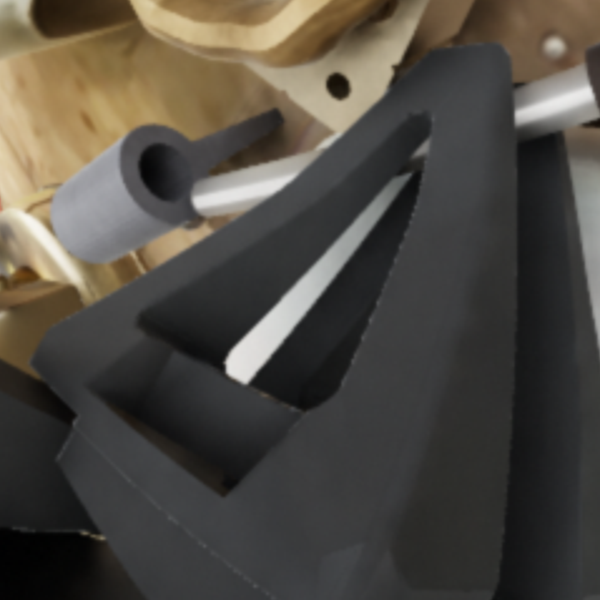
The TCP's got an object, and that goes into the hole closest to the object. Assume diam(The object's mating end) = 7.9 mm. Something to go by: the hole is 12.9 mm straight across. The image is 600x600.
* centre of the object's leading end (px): (202, 198)
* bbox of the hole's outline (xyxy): [138, 143, 193, 202]
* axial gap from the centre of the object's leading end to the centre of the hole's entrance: 1.3 mm
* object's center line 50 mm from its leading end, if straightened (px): (377, 94)
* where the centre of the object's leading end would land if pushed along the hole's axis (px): (199, 200)

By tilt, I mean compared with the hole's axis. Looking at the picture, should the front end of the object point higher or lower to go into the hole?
lower

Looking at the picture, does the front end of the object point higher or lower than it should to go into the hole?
higher

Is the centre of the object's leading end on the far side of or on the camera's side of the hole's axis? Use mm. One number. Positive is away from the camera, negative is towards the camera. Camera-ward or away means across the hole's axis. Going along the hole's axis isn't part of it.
3.3

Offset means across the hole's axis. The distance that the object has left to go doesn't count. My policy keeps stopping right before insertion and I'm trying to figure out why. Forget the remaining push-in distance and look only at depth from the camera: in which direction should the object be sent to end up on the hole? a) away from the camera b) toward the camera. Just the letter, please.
b
